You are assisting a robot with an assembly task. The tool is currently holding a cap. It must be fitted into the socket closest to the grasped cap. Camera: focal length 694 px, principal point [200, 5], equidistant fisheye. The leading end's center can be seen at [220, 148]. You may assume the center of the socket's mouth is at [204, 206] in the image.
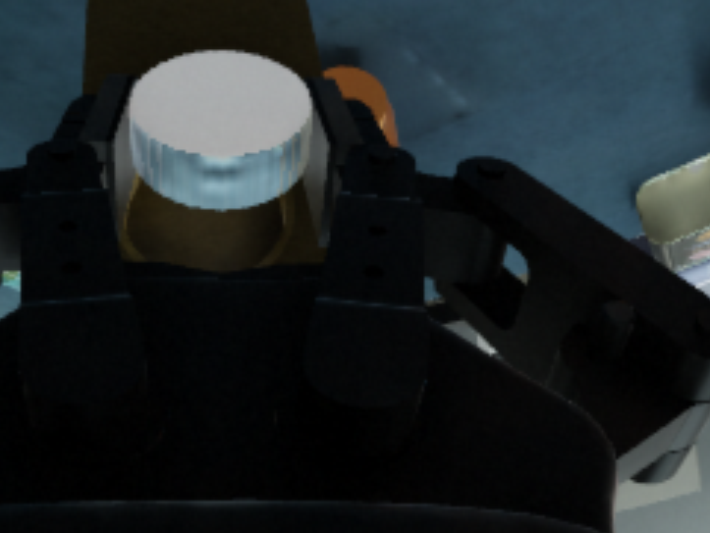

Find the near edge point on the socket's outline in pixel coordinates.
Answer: [203, 282]

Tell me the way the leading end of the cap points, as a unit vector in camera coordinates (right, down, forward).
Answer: [0.00, 0.88, 0.47]

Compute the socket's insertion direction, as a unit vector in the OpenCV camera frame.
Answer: [0.01, 0.66, 0.75]

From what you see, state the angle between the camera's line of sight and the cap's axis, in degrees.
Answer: 50

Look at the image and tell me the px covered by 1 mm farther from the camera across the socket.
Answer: 3.7

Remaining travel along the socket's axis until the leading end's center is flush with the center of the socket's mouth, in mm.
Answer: 21.2 mm

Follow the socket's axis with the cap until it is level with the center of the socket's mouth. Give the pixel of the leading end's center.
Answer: [219, 190]

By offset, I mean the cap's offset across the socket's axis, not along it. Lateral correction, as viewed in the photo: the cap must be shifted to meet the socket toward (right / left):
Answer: Left

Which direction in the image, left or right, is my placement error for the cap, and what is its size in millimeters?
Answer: Right, 3.5 mm

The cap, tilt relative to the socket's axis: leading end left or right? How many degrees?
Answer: 0 deg

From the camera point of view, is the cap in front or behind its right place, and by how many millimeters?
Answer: Behind, 4.2 mm

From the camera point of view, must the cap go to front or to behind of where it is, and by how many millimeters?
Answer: To front, 4.2 mm

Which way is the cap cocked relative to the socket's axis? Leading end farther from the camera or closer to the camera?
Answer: closer
